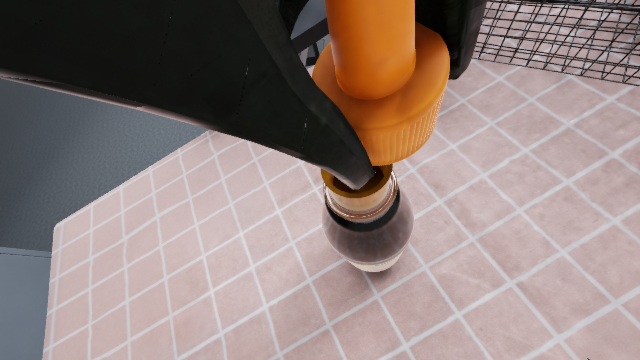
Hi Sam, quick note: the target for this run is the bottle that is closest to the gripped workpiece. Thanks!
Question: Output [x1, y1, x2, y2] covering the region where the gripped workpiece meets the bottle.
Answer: [250, 0, 550, 300]
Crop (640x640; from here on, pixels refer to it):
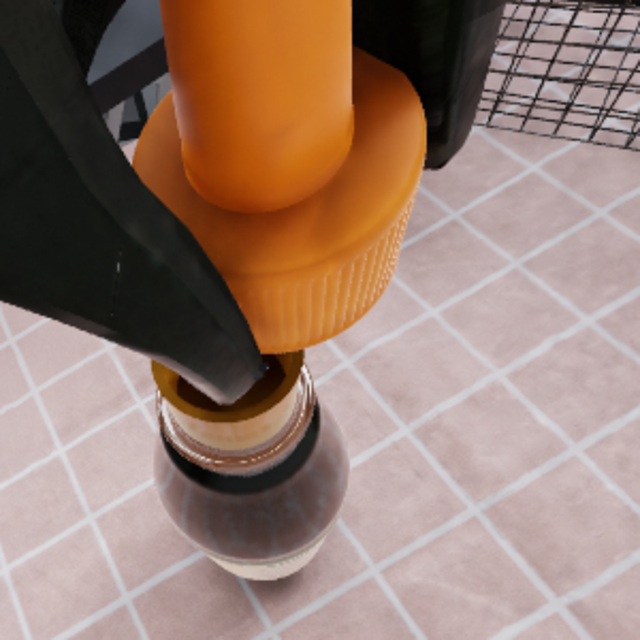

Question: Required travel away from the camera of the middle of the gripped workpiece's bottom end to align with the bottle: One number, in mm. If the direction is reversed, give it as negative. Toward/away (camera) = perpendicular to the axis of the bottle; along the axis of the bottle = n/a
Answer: -6

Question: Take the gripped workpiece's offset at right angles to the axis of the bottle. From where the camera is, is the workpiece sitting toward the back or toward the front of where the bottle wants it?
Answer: back

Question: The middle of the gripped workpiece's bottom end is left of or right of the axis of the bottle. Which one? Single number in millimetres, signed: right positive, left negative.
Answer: +9

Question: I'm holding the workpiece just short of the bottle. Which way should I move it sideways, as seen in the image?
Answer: Left.

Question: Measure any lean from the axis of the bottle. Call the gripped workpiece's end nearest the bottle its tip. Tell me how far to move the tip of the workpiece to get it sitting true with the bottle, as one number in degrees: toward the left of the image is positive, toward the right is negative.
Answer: 4°

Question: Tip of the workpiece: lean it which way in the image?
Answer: Left

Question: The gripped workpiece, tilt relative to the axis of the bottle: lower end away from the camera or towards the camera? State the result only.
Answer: away

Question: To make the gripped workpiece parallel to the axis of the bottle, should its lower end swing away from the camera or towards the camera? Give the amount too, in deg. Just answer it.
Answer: towards, 8°
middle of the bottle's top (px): [224, 351]
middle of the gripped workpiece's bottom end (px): [273, 248]
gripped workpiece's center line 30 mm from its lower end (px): [249, 54]
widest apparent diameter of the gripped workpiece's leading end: 237 px
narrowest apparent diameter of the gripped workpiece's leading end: 198 px
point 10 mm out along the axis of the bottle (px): [217, 319]
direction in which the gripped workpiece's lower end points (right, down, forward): [0.30, 0.28, 0.91]
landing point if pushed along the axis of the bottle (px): [274, 311]
